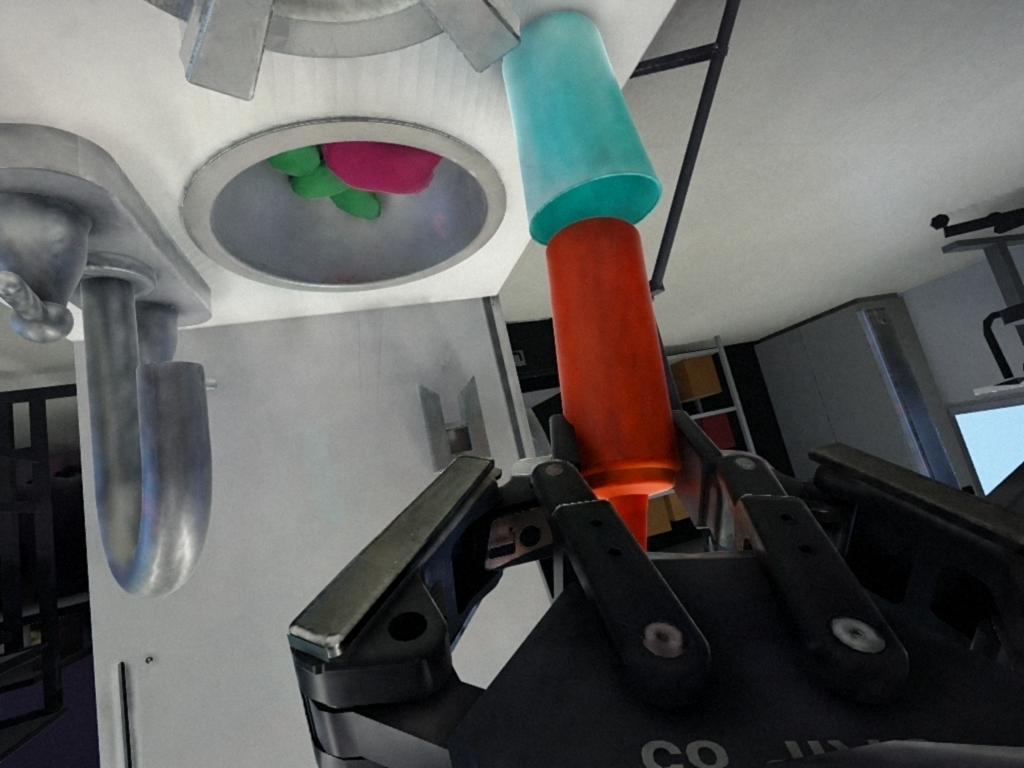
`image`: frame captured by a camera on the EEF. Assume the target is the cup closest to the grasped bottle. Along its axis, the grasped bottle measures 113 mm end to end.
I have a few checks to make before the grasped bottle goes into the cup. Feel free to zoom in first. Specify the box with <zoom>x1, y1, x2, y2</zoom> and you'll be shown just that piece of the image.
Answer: <zoom>380, 10, 920, 550</zoom>
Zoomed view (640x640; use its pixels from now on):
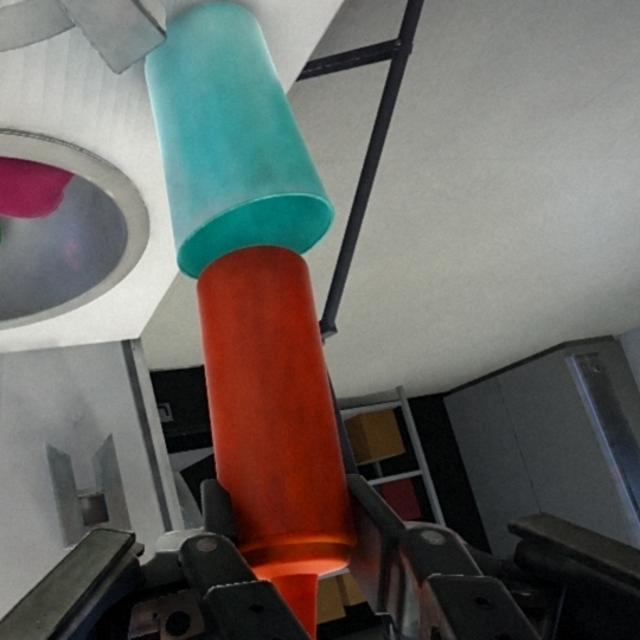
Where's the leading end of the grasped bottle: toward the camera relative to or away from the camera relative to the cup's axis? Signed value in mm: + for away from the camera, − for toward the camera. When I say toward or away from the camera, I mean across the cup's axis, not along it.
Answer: 9.9
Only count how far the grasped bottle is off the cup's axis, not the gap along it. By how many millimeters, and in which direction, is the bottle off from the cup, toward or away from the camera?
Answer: 9.9 mm away from the camera
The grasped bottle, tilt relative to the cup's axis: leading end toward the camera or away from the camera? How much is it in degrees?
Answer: Away, 12.8 degrees
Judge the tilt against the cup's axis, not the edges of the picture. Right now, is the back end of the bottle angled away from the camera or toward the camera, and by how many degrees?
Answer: Toward the camera, 12.8 degrees
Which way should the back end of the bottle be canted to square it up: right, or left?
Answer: It should be canted right.
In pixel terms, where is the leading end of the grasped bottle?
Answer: x=251, y=279
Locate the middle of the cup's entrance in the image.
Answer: x=254, y=243
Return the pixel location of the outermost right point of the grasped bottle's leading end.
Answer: x=308, y=266
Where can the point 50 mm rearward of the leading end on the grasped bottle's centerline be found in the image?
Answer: x=271, y=424
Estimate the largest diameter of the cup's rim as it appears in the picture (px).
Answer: 158 px
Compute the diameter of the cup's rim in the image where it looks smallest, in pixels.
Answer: 69 px
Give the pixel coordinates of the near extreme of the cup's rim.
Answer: x=244, y=204
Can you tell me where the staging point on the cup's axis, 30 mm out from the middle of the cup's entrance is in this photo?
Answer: x=279, y=334
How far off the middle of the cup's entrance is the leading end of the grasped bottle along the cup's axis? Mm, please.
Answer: 6.8 mm
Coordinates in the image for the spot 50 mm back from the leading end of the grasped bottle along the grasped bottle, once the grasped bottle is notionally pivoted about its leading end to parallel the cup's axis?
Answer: x=292, y=429
